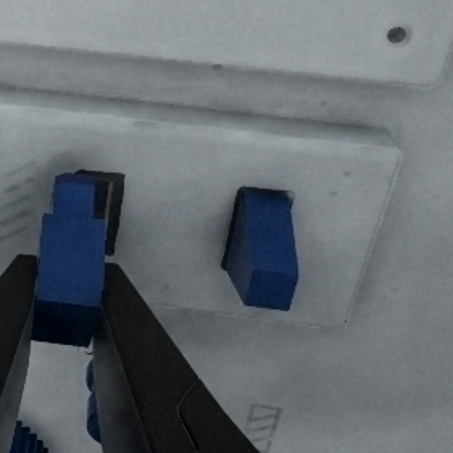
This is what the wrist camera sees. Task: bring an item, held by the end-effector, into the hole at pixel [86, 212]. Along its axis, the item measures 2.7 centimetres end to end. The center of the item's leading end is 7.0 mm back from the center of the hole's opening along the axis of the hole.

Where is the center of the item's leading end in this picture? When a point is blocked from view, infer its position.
(70, 193)
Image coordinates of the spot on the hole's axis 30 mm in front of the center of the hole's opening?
(82, 318)
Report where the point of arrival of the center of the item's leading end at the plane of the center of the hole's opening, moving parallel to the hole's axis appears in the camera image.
(72, 173)
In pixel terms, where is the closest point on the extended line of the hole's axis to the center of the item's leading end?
(86, 234)
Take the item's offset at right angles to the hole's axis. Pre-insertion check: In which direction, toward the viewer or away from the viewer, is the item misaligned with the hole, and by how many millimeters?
Toward the viewer, 10.5 mm
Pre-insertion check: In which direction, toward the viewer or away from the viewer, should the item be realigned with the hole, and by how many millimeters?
Away from the viewer, 10.5 mm
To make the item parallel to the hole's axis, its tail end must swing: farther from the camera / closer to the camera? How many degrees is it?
Closer, 22.7°
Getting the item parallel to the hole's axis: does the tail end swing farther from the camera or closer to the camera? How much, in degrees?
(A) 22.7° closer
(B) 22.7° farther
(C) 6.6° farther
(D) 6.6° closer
A
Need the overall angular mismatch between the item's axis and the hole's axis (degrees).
22.7°
